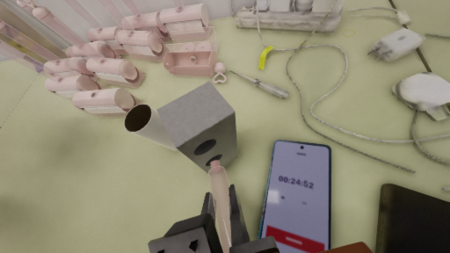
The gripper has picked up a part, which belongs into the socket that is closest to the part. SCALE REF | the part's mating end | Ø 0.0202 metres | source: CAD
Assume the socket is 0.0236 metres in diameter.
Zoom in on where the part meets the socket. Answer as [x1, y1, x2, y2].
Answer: [190, 130, 290, 230]
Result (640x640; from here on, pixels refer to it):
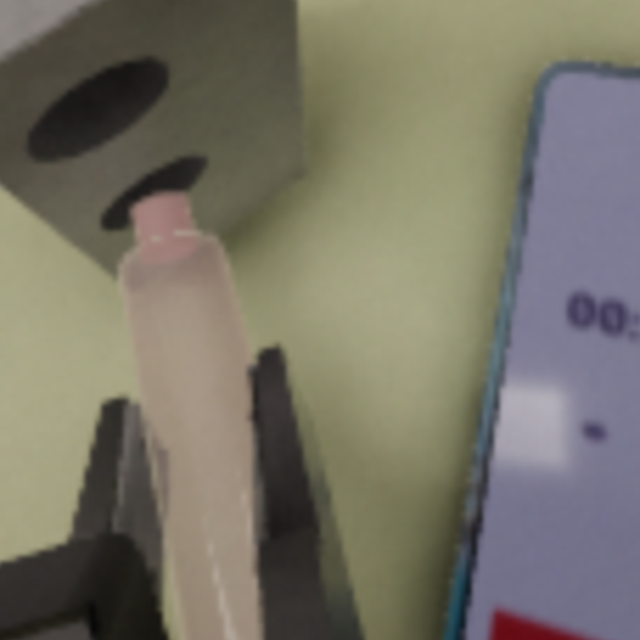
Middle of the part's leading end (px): (159, 204)
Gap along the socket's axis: 2.7 mm
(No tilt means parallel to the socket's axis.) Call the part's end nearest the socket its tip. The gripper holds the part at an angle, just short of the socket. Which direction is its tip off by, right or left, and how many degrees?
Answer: Right, 18 degrees
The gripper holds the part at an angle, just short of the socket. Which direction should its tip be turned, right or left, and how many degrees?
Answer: Left, 18 degrees
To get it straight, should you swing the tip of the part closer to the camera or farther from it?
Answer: closer
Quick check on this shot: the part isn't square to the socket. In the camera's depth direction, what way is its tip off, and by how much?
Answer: Away from the camera, 5°
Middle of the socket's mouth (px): (155, 193)
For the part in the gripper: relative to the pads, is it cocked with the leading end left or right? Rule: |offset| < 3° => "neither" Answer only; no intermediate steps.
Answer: neither
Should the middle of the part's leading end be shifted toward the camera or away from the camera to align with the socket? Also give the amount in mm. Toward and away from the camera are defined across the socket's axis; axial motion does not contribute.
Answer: Unclear from this view: somewhere between 4.0 mm toward and 12.0 mm away. A closer look or another angle would help.
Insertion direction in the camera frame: [-0.54, -0.72, 0.44]
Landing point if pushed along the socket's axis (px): (151, 192)
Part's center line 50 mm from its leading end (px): (223, 499)
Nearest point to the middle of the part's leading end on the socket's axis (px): (162, 205)
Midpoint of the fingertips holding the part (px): (207, 414)
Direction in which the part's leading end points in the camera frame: [-0.24, -0.80, 0.54]
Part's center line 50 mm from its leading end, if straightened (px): (313, 454)
